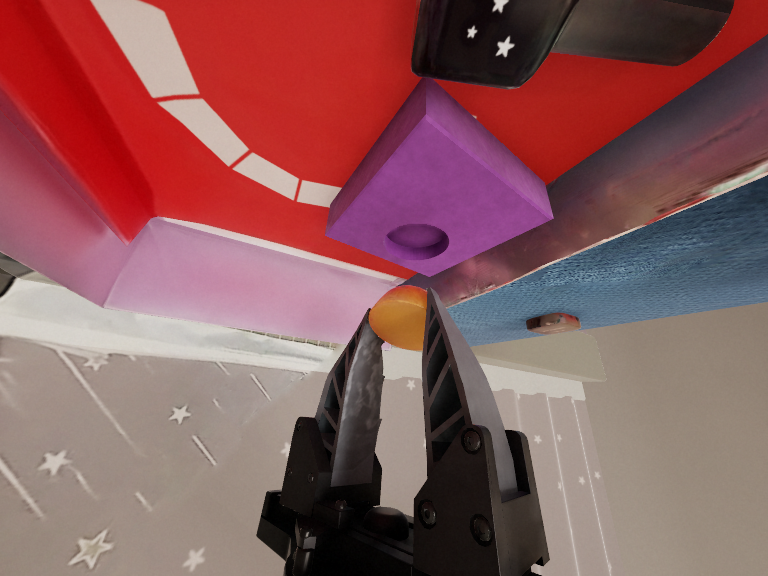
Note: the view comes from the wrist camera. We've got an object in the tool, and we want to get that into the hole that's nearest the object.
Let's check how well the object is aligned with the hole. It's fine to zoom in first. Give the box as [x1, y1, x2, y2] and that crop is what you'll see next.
[340, 220, 500, 380]
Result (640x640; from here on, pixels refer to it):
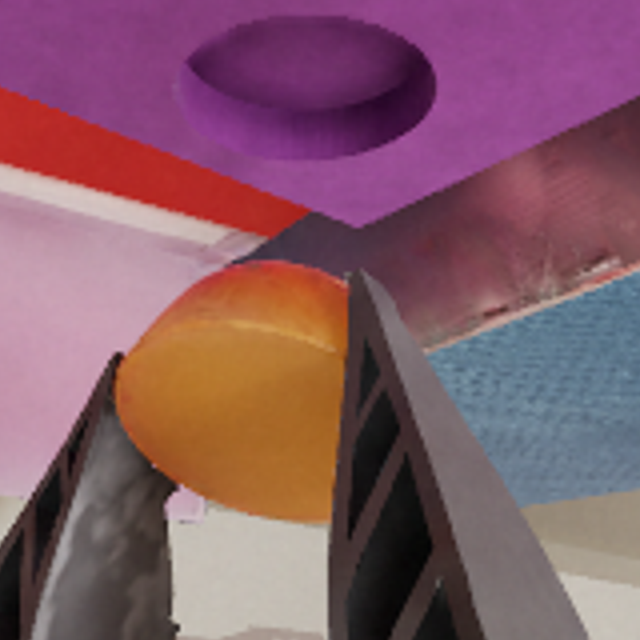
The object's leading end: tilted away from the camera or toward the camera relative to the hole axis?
away
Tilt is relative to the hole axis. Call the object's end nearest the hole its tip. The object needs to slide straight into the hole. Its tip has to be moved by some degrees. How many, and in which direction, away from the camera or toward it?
22 degrees, toward the camera.
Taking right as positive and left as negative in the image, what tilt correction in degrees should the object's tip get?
-11°
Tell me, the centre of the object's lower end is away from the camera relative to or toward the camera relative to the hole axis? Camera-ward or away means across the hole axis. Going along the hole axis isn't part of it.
away
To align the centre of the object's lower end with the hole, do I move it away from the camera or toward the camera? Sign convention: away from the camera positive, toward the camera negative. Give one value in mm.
-3.0
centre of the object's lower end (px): (288, 338)
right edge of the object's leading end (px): (402, 357)
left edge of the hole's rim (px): (174, 97)
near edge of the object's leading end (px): (298, 258)
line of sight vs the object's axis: 49°
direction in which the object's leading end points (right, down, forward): [0.28, -0.68, 0.67]
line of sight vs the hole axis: 57°
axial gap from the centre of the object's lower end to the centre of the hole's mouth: 37.4 mm
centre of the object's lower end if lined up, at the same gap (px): (300, 331)
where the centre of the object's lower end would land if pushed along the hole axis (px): (292, 107)
